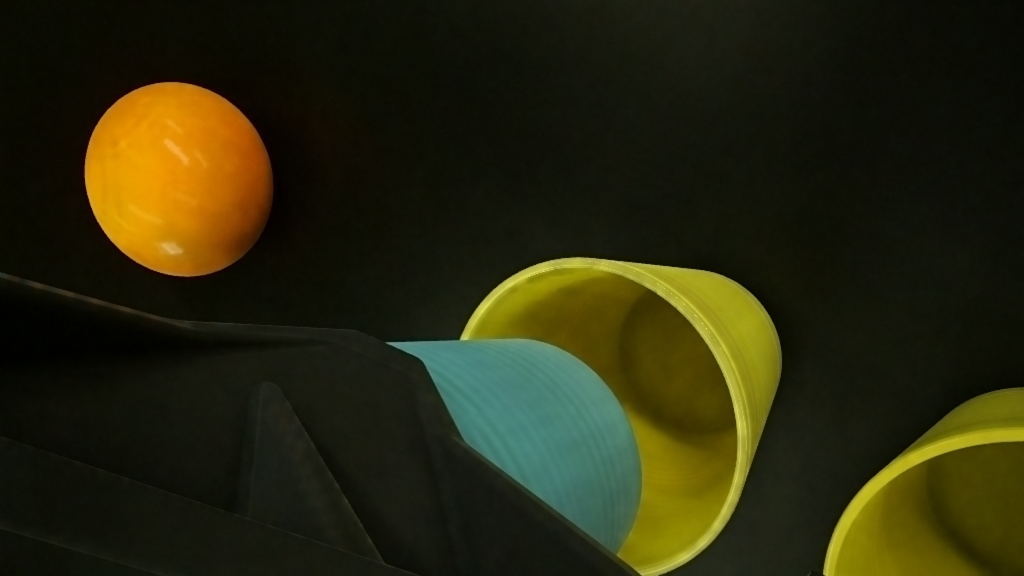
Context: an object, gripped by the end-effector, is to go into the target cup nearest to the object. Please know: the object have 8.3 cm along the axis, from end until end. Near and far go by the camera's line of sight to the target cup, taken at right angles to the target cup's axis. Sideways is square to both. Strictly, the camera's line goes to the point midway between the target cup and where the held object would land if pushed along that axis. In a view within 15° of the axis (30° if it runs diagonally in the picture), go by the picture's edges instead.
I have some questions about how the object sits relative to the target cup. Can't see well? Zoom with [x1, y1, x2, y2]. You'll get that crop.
[250, 6, 820, 576]
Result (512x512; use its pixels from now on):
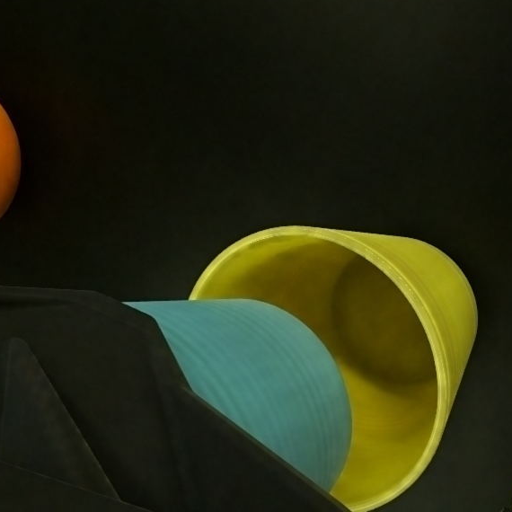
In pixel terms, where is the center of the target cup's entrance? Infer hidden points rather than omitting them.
[299, 373]
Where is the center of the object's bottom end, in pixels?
[252, 405]
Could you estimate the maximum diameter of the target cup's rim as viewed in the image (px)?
283 px
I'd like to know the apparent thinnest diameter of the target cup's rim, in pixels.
236 px
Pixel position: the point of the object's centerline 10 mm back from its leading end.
[232, 417]
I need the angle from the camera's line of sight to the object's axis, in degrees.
35°
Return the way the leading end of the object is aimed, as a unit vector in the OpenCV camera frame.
[0.52, -0.11, 0.85]
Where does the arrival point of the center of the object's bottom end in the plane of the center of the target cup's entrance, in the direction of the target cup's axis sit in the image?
[280, 388]
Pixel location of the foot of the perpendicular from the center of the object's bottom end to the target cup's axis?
[273, 389]
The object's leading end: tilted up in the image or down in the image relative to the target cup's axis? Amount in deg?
Down, 1°
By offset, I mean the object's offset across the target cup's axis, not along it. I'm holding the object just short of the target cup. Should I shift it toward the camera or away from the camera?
I should shift it toward the camera.
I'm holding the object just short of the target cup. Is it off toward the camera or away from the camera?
It's off away from the camera.
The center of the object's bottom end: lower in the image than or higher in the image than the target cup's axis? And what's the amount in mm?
Lower, 0.8 mm
